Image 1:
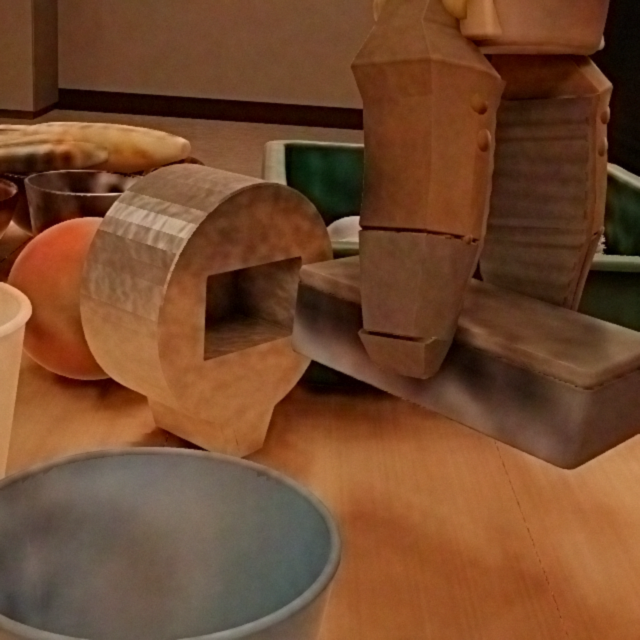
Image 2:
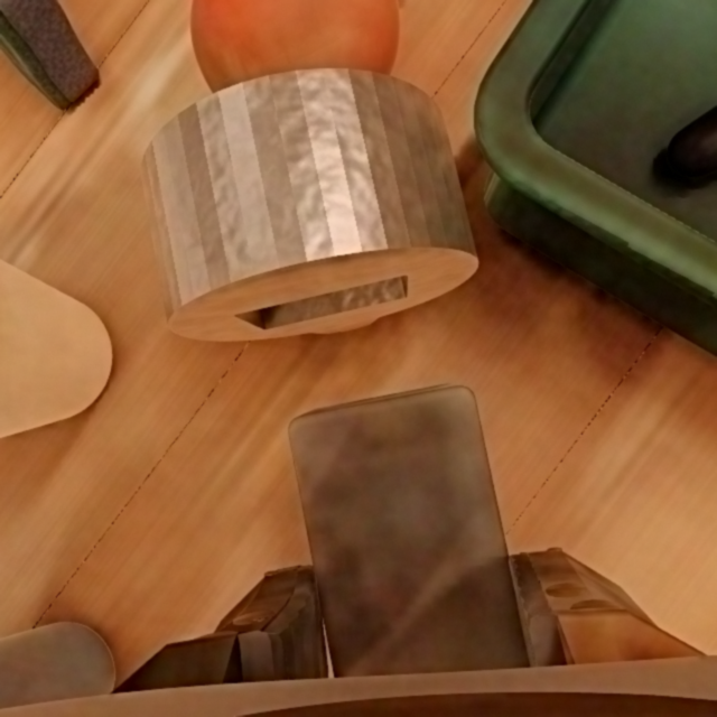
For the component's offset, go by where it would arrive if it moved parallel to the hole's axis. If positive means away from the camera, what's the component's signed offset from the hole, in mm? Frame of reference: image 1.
+6 mm

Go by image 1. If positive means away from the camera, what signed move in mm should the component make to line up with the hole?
-6 mm

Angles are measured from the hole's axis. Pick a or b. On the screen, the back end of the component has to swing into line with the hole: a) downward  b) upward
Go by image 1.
b

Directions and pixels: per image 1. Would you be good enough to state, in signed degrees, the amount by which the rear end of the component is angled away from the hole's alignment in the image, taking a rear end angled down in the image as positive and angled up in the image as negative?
+3°

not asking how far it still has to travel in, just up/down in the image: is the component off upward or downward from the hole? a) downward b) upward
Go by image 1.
b

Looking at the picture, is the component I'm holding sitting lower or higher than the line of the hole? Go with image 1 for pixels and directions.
higher
